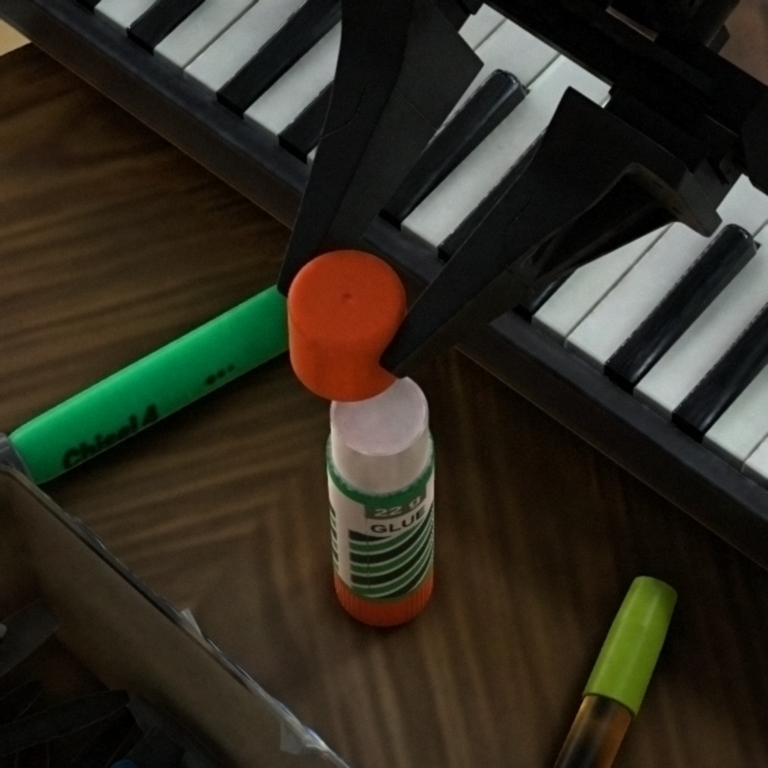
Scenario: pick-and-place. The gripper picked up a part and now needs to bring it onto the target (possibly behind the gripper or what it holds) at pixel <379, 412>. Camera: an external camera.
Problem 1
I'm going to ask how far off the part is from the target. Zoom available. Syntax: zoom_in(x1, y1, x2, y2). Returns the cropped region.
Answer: zoom_in(260, 210, 590, 540)
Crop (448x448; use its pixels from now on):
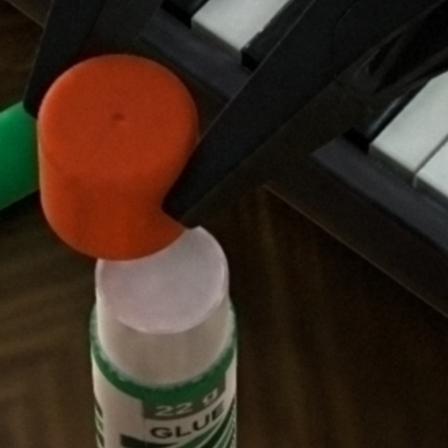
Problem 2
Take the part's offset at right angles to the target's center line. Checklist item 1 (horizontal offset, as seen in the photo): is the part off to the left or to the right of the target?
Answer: Left
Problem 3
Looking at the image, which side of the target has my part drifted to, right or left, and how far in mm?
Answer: Left, 6.5 mm
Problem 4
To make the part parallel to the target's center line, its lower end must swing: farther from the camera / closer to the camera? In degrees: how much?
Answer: farther, 0.5 deg
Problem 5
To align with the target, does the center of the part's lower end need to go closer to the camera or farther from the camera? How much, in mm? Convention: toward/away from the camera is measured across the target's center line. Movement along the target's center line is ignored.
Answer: farther, 2.6 mm
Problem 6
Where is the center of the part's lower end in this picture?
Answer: [119, 191]
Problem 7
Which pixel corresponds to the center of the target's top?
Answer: [161, 274]
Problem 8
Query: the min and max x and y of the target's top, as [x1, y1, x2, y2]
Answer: [95, 215, 228, 333]
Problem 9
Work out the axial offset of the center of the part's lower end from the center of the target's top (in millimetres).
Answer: 34.5 mm
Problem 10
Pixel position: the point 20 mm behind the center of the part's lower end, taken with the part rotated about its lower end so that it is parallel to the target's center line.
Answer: [117, 130]
